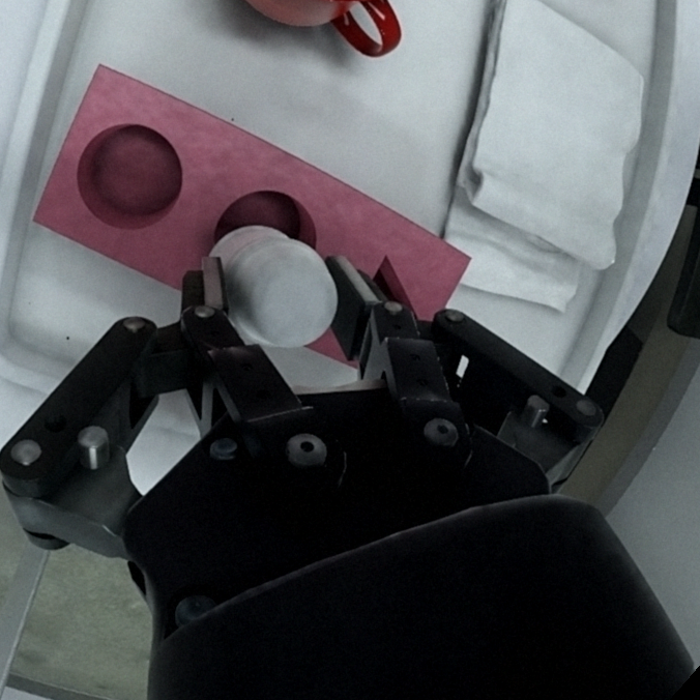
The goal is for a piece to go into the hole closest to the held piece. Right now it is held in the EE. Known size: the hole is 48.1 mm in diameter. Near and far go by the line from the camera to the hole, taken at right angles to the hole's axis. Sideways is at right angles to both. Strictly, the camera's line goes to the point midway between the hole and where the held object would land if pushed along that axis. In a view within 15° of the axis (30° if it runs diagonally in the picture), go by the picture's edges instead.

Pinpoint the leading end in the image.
(255, 277)

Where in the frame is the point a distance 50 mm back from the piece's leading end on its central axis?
(278, 293)

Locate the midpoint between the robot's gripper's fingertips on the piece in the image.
(271, 280)

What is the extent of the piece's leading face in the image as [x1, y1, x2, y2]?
[203, 225, 304, 327]

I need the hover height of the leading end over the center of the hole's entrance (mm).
10.9 mm

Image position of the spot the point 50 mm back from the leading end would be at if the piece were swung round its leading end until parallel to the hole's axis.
(271, 322)

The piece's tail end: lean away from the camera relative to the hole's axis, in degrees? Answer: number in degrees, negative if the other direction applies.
-10

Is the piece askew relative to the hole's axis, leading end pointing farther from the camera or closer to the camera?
Farther

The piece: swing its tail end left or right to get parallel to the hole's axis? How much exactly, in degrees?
Left, 7°

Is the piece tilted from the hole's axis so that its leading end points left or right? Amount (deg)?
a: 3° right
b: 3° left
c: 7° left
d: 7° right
c

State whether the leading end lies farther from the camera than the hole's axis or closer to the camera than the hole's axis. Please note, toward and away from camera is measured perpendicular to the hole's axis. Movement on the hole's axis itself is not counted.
Farther

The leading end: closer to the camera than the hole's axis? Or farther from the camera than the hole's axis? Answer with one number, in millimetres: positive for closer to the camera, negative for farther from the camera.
-9.4
